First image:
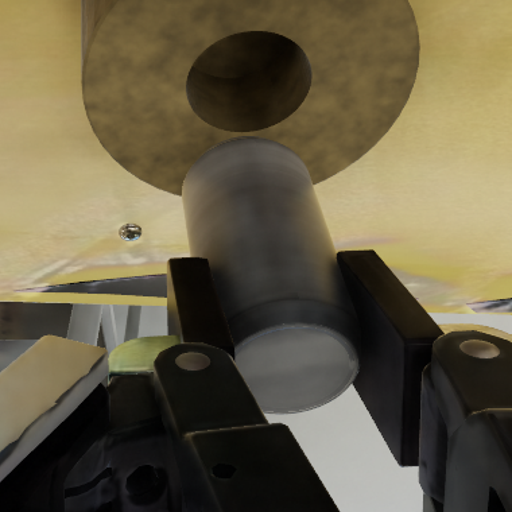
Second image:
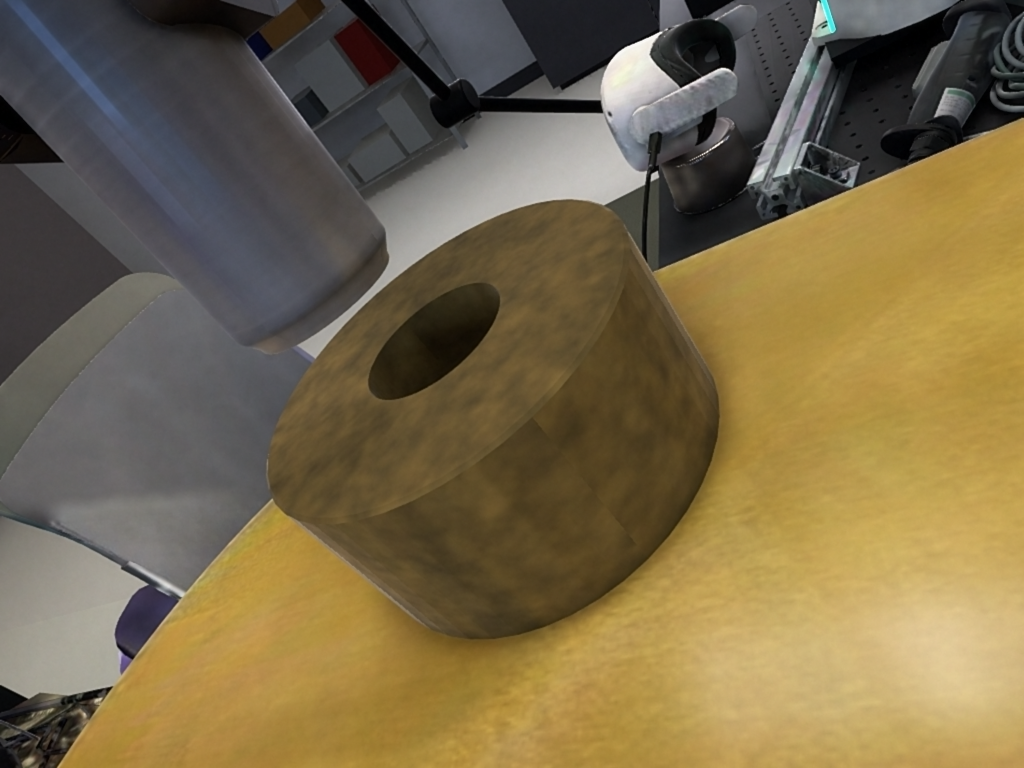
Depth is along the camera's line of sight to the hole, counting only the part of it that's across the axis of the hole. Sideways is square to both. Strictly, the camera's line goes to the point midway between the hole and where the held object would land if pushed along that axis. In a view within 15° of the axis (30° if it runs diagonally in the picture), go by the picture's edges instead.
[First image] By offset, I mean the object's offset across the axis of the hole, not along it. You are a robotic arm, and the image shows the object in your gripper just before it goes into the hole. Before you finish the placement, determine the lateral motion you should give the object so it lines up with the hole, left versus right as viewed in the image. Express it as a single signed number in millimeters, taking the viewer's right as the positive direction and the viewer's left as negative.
+5.9 mm
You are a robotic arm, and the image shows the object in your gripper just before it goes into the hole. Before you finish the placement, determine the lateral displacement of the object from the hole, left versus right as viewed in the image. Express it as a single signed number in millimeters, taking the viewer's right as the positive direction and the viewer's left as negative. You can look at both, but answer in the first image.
-5.9 mm
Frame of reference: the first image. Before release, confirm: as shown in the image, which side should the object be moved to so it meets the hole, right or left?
Right
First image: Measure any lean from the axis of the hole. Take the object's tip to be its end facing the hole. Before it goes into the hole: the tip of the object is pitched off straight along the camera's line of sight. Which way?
Away from the lens
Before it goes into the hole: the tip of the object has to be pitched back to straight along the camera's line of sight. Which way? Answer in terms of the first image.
Toward the lens
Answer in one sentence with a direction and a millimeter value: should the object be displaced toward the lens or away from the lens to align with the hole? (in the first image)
It should be displaced 10.5 mm toward the lens.
